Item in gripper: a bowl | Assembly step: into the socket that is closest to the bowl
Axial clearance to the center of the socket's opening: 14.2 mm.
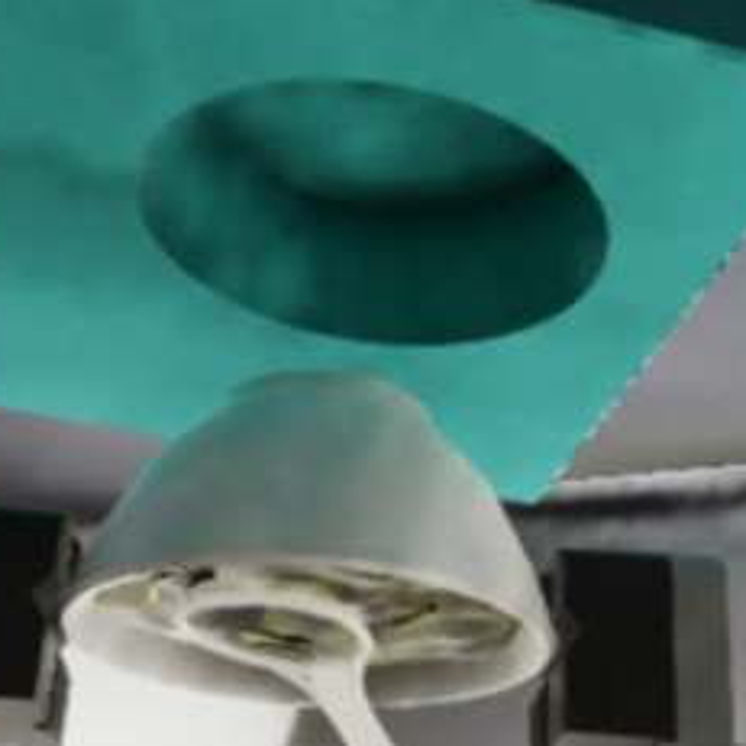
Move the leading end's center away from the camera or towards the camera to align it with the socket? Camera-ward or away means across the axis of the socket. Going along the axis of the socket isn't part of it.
towards

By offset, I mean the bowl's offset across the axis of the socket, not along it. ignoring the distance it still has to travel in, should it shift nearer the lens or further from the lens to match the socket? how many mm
nearer the lens, 10.4 mm

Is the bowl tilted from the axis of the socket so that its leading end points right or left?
left
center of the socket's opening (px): (372, 231)
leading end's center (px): (326, 418)
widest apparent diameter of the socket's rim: 479 px
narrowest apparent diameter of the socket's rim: 259 px
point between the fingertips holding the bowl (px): (317, 536)
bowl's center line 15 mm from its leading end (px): (314, 572)
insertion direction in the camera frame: [0.09, -0.91, 0.40]
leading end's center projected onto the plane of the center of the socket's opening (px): (346, 286)
